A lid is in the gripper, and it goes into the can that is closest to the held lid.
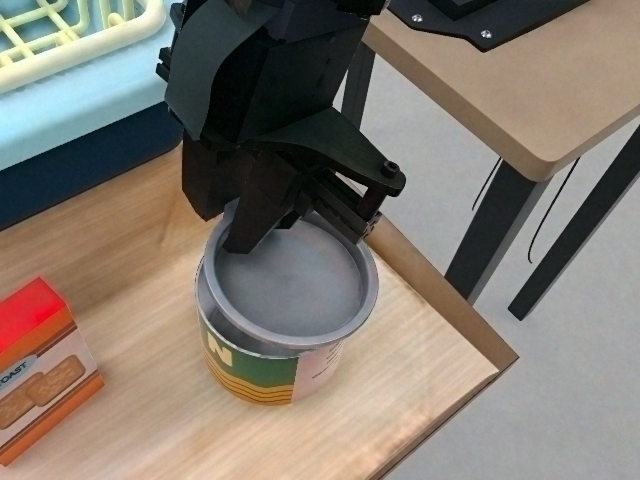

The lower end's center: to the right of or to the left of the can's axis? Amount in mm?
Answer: Right, 4 mm
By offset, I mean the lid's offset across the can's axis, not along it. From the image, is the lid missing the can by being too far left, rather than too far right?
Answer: No
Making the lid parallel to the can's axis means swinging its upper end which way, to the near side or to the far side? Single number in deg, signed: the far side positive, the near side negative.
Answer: -4
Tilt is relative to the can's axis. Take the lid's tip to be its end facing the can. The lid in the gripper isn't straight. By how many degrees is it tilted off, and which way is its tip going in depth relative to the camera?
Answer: 4°, tip toward the camera
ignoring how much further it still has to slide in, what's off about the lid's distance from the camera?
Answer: it's too close
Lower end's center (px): [289, 278]
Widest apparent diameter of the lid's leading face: 152 px
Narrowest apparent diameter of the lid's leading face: 122 px
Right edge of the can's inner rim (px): [354, 290]
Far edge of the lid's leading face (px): [293, 221]
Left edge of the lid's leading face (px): [213, 264]
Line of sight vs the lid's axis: 36 degrees
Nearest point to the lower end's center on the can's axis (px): [278, 272]
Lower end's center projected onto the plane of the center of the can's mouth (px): [287, 289]
